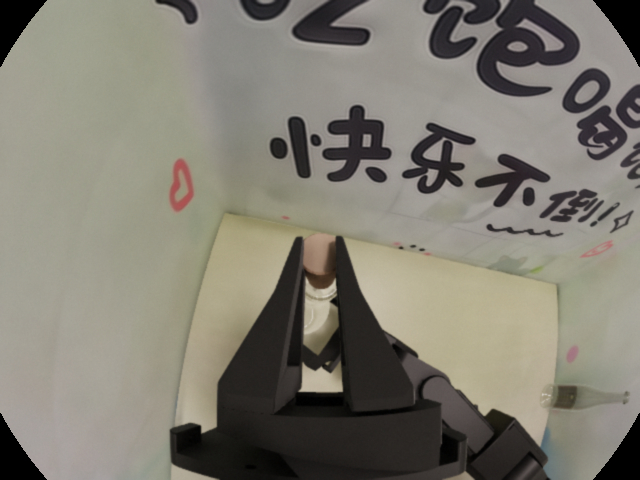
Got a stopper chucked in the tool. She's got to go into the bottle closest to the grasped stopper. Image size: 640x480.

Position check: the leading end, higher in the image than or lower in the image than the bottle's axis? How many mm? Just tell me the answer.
higher, 0.3 mm
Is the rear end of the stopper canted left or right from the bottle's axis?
left
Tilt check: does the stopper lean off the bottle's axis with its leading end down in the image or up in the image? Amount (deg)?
down, 8°
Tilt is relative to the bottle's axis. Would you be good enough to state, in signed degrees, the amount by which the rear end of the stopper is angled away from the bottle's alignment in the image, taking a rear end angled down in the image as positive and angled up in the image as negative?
-8°
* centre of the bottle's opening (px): (320,278)
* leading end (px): (321,276)
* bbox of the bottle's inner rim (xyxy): [302, 261, 338, 295]
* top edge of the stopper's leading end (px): (321,263)
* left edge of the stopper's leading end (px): (307,276)
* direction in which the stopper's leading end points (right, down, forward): [0.01, 0.49, 0.87]
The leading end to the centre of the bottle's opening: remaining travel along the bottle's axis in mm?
Can't tell exactly from nearly end-on: about 0 to 12 mm. A side view would help.
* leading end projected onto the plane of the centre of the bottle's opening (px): (320,277)
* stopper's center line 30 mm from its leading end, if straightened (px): (329,263)
